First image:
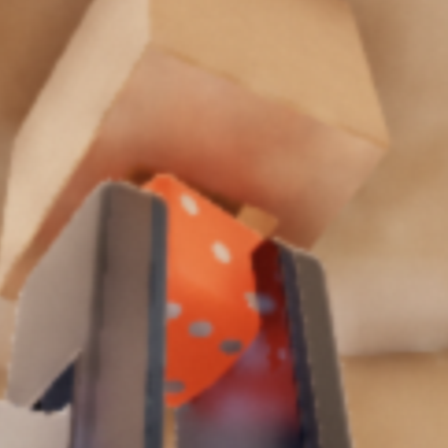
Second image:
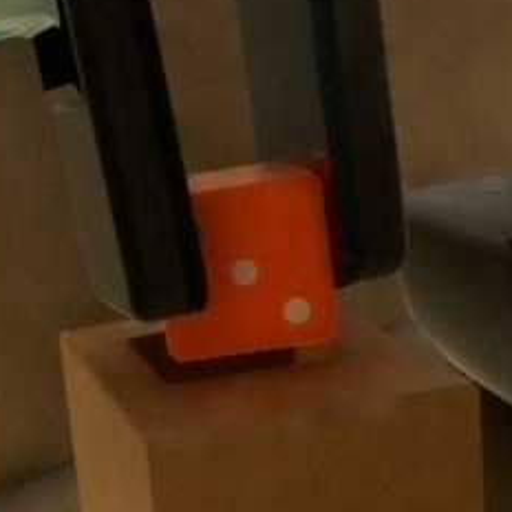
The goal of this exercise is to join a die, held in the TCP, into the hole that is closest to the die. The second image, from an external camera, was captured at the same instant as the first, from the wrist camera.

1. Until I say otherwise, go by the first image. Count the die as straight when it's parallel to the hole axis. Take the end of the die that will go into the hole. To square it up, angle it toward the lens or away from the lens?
Away from the lens
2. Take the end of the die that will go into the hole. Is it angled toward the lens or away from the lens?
Toward the lens
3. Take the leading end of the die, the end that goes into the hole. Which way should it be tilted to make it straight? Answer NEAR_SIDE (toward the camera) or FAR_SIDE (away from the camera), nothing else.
FAR_SIDE
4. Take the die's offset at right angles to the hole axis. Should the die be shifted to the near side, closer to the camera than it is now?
No
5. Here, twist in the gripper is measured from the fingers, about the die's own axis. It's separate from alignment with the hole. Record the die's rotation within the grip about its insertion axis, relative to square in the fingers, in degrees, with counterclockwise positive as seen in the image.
-13°
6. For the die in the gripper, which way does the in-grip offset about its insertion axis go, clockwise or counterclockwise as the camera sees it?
clockwise
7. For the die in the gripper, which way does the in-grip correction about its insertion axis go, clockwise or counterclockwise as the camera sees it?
counterclockwise
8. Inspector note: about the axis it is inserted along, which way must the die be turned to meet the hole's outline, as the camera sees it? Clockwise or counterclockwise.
counterclockwise
